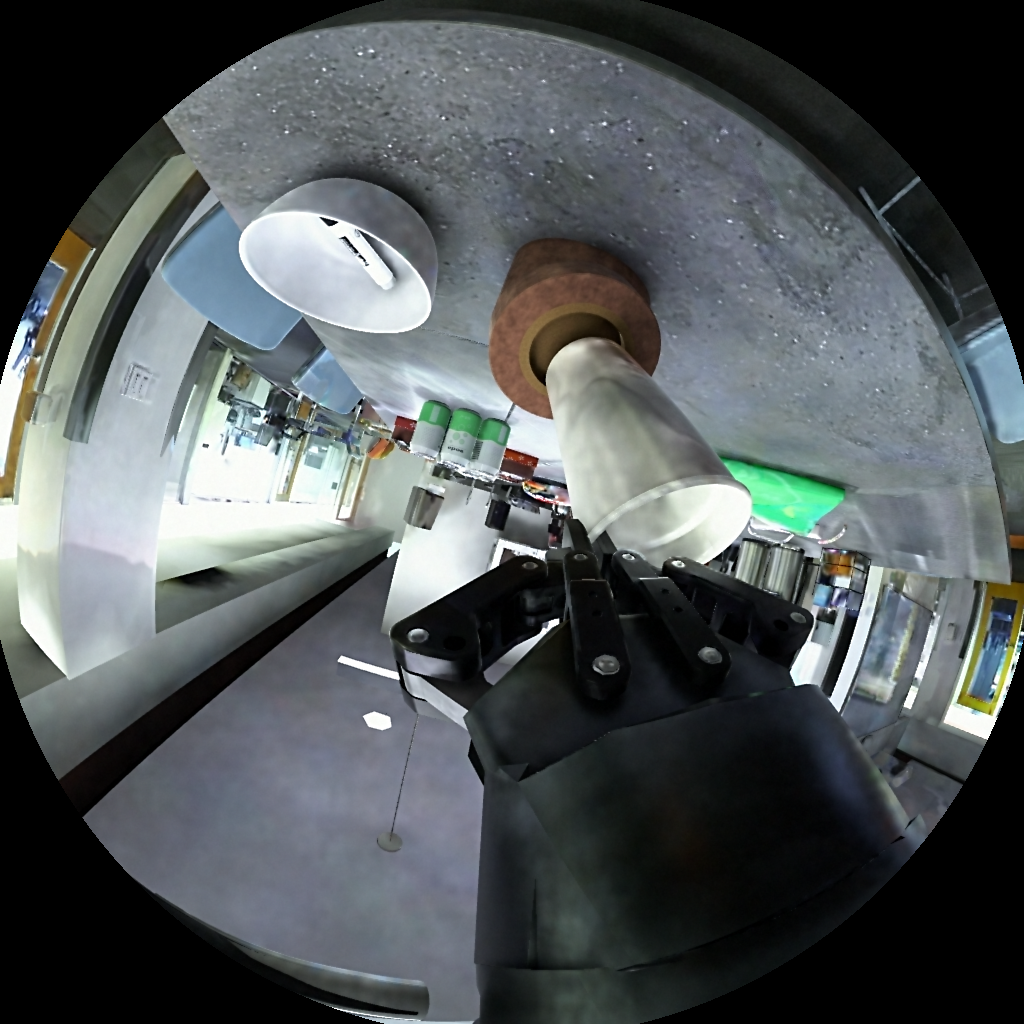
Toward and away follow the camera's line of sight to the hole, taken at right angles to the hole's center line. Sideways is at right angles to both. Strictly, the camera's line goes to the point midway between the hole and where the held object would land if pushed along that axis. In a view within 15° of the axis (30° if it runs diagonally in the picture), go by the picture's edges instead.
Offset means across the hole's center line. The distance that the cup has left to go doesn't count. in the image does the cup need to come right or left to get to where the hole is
left
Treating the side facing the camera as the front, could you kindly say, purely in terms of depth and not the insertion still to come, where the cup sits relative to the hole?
Behind it
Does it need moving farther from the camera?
No.
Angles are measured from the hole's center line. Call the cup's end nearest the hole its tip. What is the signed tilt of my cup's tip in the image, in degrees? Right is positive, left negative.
-5°
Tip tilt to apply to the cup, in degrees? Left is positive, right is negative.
-5°
